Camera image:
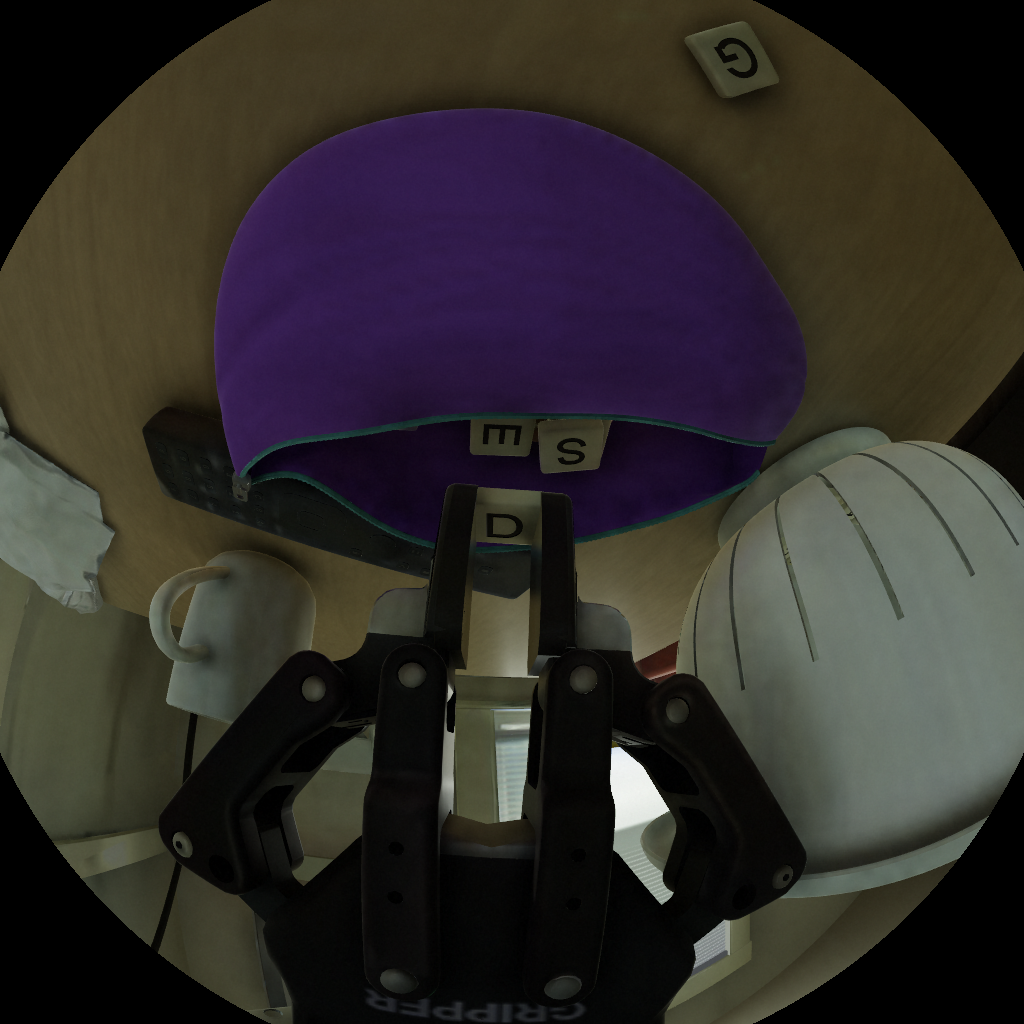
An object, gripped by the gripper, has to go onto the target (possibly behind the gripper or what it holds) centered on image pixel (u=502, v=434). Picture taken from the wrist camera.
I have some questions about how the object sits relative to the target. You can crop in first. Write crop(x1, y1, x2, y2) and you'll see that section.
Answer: crop(400, 360, 620, 580)
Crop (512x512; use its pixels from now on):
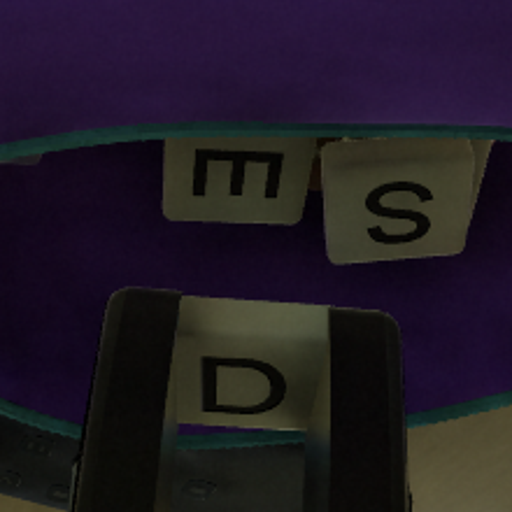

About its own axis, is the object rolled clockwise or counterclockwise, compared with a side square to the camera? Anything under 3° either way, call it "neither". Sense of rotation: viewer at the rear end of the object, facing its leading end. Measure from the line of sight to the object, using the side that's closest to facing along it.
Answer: neither

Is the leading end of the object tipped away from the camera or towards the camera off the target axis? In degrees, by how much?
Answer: 2° towards

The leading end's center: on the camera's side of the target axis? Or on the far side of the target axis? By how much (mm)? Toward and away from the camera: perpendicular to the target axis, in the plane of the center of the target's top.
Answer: 1.6 mm to the far side

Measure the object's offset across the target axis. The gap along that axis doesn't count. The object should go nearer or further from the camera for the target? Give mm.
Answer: Nearer, 1.6 mm.

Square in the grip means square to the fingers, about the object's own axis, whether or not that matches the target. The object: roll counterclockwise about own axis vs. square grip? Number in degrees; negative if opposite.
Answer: +1

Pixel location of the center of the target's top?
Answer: (237, 174)

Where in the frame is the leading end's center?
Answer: (247, 350)

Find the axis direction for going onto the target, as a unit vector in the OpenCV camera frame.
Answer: [-0.05, -0.81, 0.59]

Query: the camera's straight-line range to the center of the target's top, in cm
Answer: 11.6 cm

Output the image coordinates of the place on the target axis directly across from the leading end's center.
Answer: (245, 341)

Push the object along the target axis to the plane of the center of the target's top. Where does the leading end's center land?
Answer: (239, 183)
